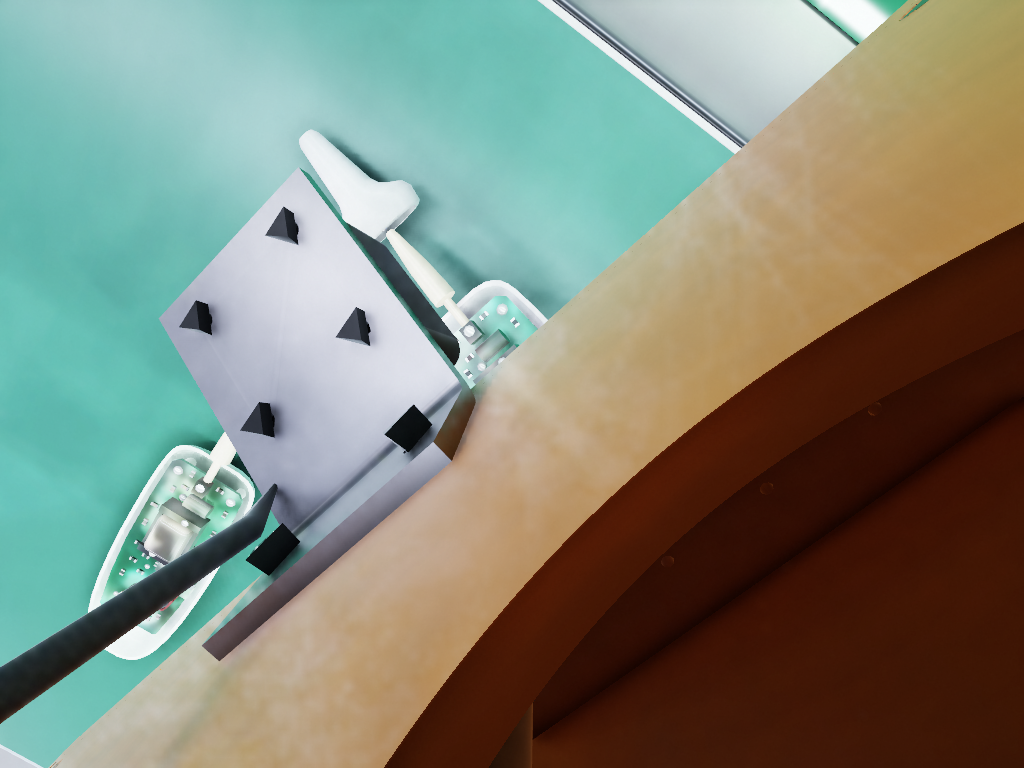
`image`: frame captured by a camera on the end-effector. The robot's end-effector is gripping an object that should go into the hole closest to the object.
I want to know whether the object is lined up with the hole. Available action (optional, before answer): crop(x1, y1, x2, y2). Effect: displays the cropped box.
crop(320, 150, 490, 320)
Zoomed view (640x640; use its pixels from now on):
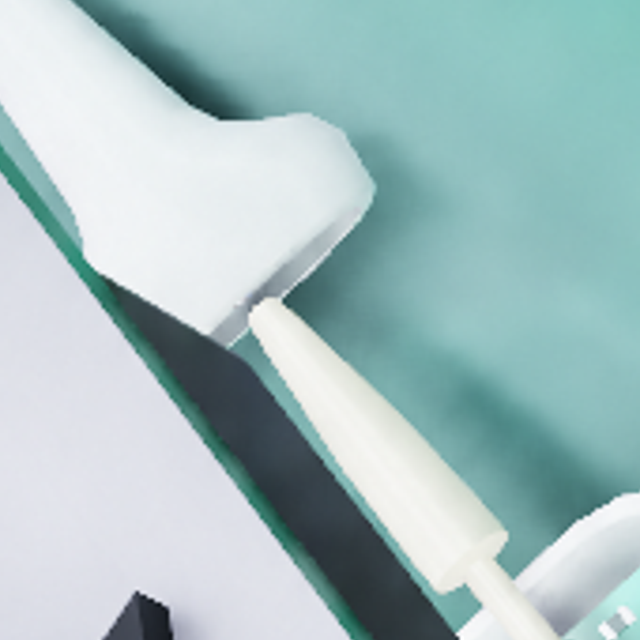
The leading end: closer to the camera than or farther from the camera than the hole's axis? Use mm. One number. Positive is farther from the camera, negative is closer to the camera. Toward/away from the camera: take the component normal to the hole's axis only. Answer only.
-10
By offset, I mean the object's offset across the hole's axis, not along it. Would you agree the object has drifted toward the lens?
Yes
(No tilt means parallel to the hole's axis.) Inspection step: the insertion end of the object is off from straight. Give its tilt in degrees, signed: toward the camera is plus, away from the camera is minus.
-13°
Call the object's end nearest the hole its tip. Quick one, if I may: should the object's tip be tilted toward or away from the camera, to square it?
Toward
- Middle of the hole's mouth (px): (257, 303)
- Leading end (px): (262, 310)
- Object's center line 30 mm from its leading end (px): (520, 619)
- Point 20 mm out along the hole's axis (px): (430, 500)
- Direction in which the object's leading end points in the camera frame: [-0.64, -0.77, 0.07]
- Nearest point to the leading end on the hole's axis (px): (279, 327)
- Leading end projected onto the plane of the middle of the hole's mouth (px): (240, 284)
